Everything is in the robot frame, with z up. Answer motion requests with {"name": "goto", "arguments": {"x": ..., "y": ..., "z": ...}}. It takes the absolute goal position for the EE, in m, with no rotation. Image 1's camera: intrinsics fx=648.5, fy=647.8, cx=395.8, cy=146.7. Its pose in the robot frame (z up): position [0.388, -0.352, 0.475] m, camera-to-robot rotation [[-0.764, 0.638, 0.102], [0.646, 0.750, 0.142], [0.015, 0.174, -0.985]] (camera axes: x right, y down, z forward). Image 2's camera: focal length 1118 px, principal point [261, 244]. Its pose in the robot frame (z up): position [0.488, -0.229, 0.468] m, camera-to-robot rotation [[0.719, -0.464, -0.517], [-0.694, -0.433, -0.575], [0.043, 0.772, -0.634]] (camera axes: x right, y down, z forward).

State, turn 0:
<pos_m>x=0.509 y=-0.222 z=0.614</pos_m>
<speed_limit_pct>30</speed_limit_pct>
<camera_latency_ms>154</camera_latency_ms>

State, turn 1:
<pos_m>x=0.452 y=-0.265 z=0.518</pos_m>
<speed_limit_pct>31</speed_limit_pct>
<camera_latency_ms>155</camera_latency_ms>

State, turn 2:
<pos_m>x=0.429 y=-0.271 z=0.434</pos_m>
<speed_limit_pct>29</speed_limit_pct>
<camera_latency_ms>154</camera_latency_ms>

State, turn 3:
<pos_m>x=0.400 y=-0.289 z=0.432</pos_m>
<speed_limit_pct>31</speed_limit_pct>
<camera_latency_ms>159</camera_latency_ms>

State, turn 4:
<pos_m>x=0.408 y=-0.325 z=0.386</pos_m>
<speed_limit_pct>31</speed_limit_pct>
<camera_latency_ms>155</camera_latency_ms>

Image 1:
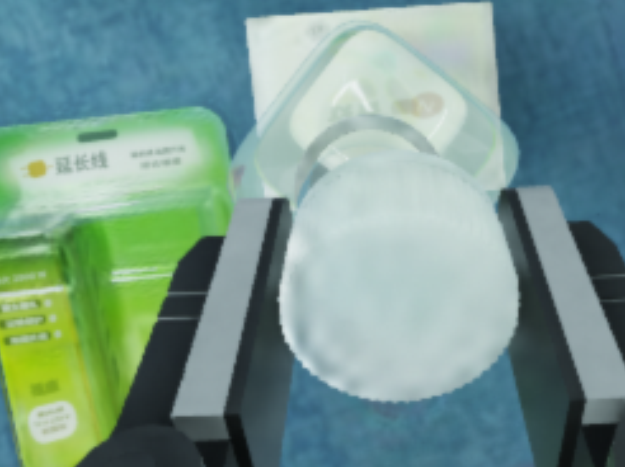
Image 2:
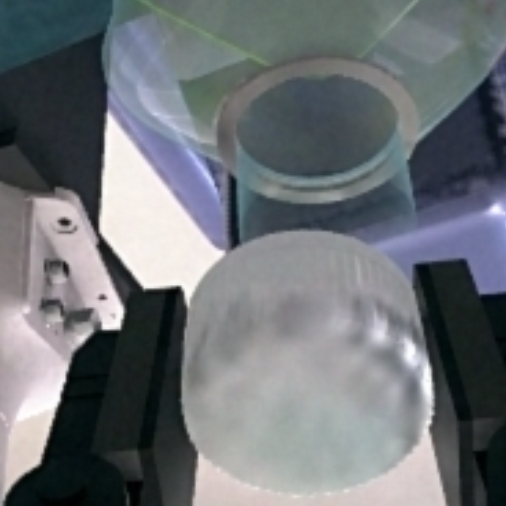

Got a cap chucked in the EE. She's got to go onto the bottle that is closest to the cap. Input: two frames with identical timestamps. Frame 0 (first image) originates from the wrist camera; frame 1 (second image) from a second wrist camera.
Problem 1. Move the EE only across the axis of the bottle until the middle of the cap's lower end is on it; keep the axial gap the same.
{"name": "goto", "arguments": {"x": 0.412, "y": -0.328, "z": 0.386}}
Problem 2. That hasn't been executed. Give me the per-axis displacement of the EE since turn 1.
x=-0.044 y=-0.060 z=-0.132
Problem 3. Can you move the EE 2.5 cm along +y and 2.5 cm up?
{"name": "goto", "arguments": {"x": 0.408, "y": -0.300, "z": 0.411}}
